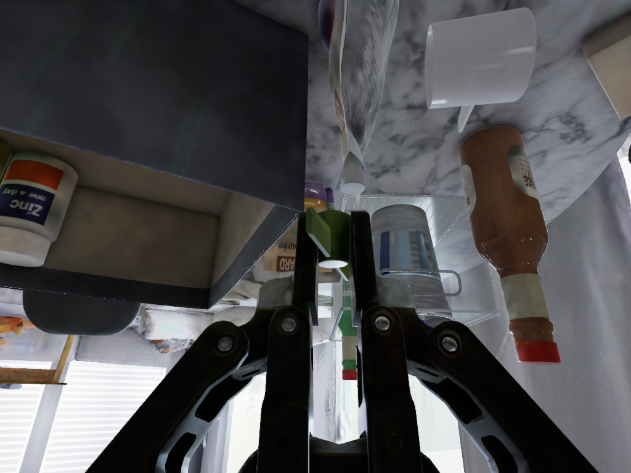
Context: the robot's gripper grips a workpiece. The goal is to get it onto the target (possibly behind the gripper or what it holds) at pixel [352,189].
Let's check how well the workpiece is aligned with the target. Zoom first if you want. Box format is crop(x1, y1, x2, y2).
crop(280, 150, 420, 290)
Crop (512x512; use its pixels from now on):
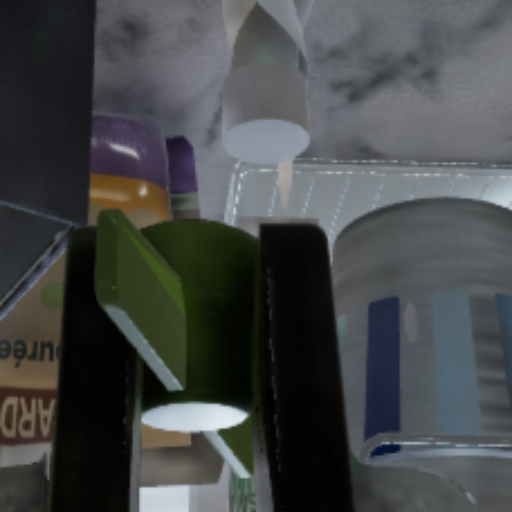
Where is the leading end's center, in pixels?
(188,242)
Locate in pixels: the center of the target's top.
(266,142)
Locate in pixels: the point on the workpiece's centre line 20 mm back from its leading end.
(189,413)
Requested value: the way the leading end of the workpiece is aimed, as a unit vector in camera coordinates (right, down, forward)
[0.01, -0.93, 0.36]
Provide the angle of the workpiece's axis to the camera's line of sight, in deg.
66 degrees
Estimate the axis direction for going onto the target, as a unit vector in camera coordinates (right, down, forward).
[0.03, -0.92, 0.39]
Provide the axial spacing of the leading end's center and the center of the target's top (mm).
11 mm
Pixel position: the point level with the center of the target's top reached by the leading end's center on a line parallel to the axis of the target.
(189,159)
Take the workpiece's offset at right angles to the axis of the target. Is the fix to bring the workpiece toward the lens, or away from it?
Toward the lens, 3 mm.
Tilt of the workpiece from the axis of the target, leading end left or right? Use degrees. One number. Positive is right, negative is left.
-1
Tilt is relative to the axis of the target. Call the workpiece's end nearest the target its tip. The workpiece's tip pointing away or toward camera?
toward
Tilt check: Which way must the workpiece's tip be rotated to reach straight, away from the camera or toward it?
The tip must be rotated 2° away from the camera.
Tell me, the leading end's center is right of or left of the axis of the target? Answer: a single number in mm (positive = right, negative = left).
-9
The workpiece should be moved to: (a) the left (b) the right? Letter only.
b
